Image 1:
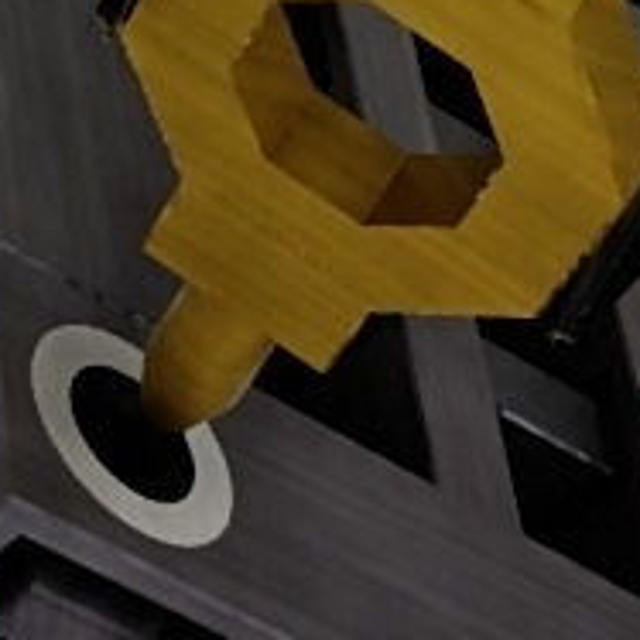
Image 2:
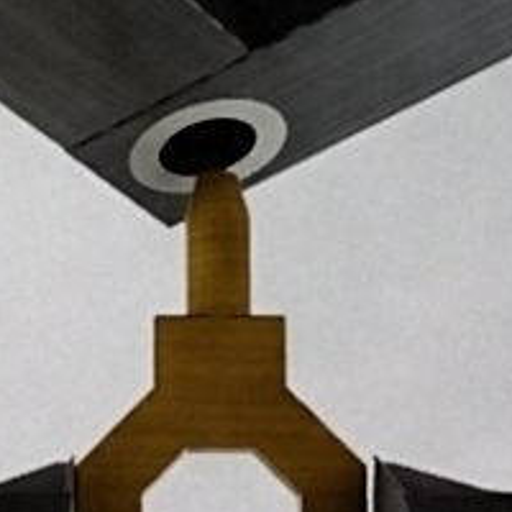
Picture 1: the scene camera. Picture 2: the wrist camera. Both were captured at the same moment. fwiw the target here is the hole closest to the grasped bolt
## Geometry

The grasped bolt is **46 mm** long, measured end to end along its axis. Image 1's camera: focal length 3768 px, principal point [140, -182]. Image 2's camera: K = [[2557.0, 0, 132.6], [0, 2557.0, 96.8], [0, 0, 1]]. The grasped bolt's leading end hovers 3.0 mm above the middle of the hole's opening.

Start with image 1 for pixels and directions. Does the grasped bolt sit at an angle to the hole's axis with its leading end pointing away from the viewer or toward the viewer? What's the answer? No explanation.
away
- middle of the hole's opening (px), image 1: [132, 433]
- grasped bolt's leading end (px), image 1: [169, 405]
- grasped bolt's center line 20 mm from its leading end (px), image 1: [298, 213]
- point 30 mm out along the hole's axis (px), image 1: [495, 118]
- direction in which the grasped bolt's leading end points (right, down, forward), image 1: [-0.34, 0.62, 0.71]
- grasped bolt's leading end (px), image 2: [217, 172]
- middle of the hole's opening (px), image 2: [207, 147]
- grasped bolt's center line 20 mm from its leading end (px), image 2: [219, 389]
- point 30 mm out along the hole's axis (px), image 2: [290, 430]
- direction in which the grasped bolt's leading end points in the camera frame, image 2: [0.00, -0.97, 0.22]
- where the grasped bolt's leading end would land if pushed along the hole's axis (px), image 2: [209, 146]
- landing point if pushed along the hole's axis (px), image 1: [135, 435]
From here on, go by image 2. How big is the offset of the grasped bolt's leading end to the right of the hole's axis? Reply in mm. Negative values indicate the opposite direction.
0.2
